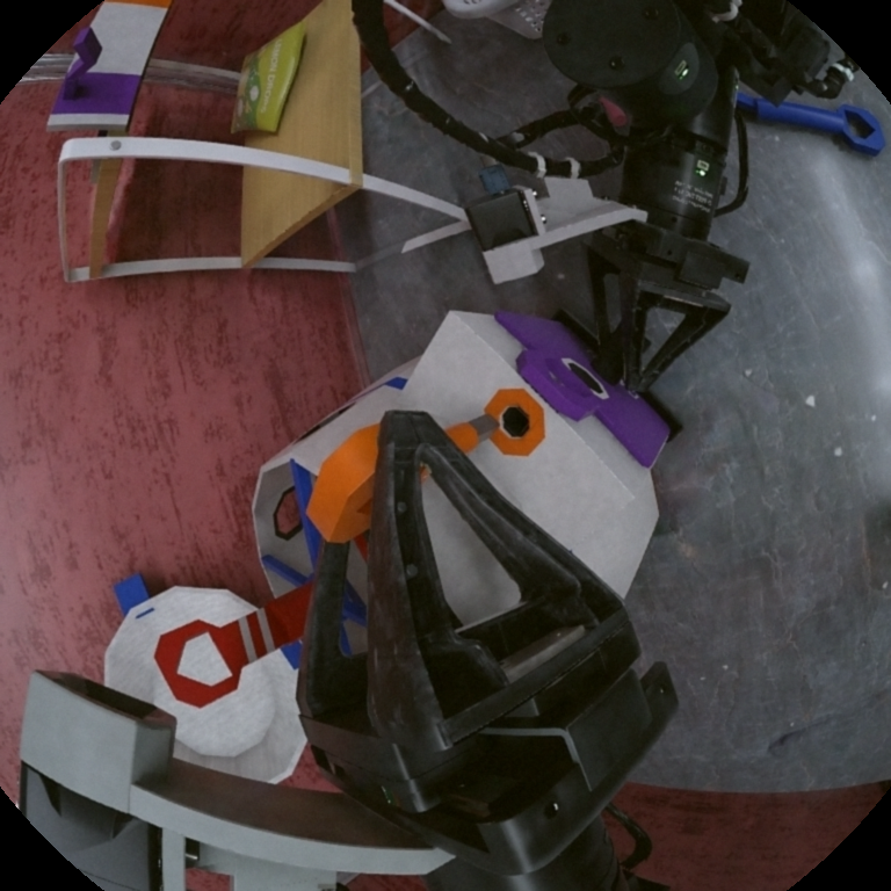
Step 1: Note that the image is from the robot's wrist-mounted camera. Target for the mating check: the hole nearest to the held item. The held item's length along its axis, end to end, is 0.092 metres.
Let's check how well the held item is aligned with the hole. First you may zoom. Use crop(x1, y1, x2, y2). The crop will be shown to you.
crop(430, 390, 550, 510)
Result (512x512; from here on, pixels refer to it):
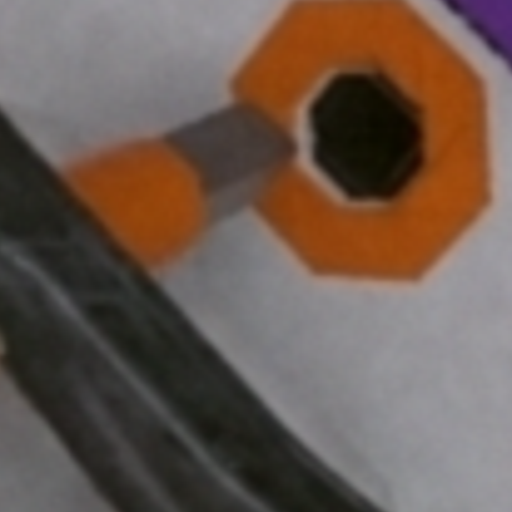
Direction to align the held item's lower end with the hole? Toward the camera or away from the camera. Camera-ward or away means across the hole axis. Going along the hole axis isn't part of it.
toward
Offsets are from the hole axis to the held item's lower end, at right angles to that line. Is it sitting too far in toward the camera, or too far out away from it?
Too far out away from it
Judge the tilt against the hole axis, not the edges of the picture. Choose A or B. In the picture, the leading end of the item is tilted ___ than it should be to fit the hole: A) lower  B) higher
B
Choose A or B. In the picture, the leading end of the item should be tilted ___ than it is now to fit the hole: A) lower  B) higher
A
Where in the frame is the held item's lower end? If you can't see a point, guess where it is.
(267, 143)
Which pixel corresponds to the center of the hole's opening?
(356, 139)
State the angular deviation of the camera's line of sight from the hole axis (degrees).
30 degrees
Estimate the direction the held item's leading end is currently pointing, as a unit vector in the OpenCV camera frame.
[0.60, -0.29, 0.75]
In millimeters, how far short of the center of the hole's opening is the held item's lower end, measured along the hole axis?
13 mm
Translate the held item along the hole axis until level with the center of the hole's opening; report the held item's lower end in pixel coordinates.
(327, 124)
